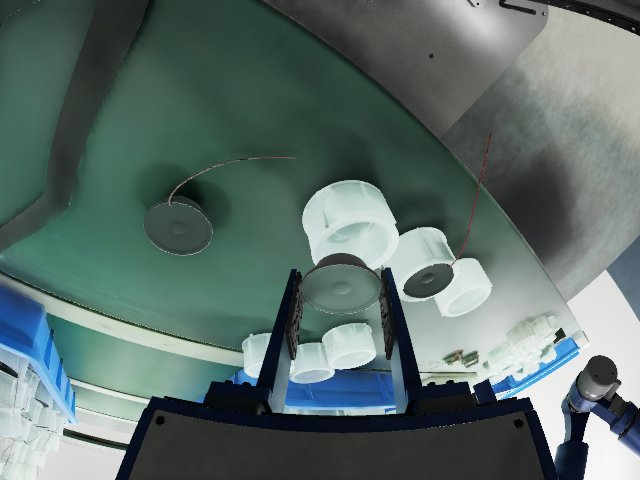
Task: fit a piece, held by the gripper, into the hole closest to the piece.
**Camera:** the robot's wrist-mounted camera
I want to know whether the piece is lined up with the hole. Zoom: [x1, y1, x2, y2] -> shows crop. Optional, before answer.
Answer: [260, 150, 440, 330]
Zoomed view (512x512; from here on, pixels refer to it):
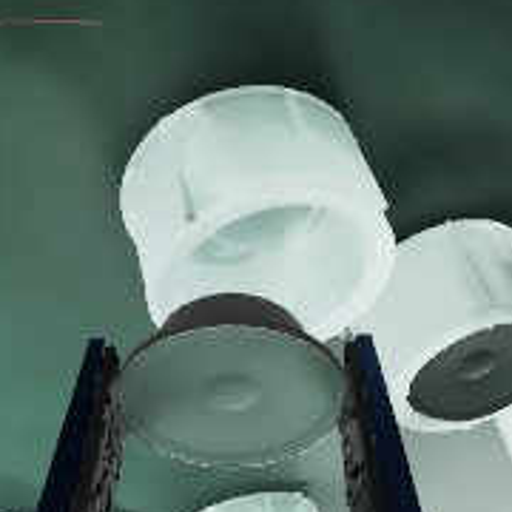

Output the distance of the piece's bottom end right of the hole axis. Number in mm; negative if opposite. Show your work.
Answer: Leading end at (231, 337), hole at (274, 283)
Gap along the axis ≈ 12.0 mm
Pushed straight in, it lands at (221, 300)
Its miss has a component of 56.4 px left
Scale that way ≈ 4.09 px/mm
Offset = 56.4 / 4.09 = 13.8 mm
Final answer: -13.8

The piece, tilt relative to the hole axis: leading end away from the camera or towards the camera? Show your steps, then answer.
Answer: Leading end at (231, 337)
10 mm back along its center line: (231, 370)
If it were straight, that would be at (240, 371)
The difference has a component of 2.5 px towards the camera
At about 2.54 px/mm, that's 2.5 / 2.54 = 1.0 mm
Its tail end leans asin(1.0 / 10) = 6° that way, so its leading end points away from the camera
Final answer: Away

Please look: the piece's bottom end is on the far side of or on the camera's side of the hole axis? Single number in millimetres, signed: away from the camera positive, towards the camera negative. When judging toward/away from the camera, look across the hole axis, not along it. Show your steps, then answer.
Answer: Leading end at (231, 337), hole at (274, 283)
Gap along the axis ≈ 12.0 mm
Pushed straight in, it lands at (221, 300)
Its miss has a component of 0.6 px away from the camera
Scale that way ≈ 2.65 px/mm
Offset = 0.6 / 2.65 = 0.2 mm
Final answer: 0.2

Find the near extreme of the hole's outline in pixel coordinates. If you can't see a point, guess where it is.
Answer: (256, 213)

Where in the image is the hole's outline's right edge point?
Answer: (371, 253)

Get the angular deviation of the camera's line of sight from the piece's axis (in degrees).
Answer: 48

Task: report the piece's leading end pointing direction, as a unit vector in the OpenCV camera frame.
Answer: [0.05, -0.68, 0.74]

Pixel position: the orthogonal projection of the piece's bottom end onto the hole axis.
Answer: (287, 320)

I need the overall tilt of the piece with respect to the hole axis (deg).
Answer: 12

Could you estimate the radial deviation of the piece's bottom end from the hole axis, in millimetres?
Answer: 13.8
